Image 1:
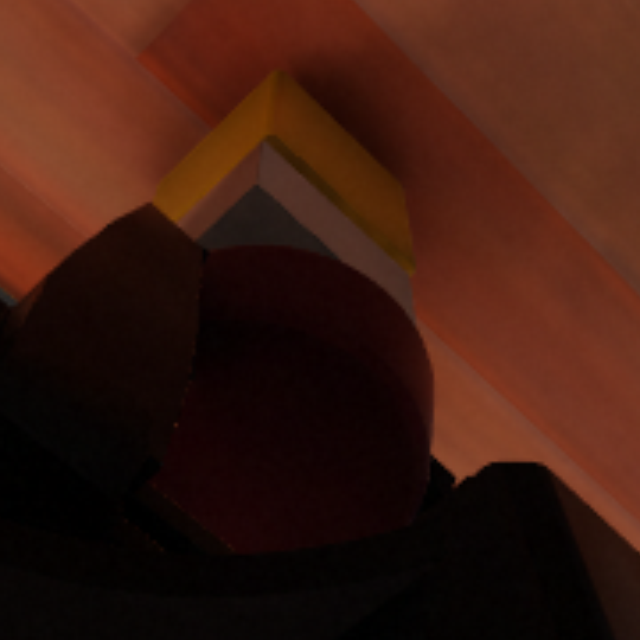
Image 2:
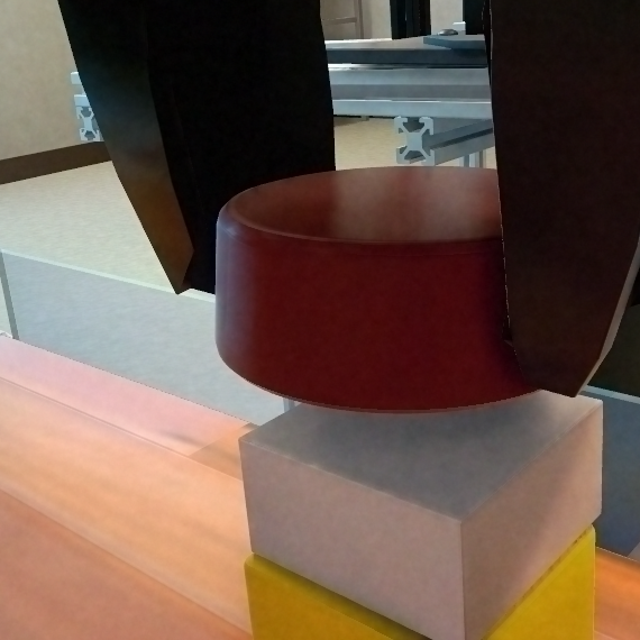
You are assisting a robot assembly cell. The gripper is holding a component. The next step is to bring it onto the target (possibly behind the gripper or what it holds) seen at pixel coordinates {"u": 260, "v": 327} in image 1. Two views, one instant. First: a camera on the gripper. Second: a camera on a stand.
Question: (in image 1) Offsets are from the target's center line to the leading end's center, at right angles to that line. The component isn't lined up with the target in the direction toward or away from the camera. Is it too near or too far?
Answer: Too far
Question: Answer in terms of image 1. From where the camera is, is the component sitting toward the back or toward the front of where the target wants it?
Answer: back
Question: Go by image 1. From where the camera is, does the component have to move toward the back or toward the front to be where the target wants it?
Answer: front
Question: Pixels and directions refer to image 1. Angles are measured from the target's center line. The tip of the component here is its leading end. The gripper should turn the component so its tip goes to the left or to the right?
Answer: So the tip goes to the left.
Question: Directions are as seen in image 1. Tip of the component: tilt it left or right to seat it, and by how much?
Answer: Left by 3°
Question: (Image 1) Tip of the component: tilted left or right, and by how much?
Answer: Right by 3°
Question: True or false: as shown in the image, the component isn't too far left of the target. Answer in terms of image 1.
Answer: True
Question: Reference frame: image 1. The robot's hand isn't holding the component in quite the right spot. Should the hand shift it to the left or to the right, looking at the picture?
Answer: It should shift it to the left.
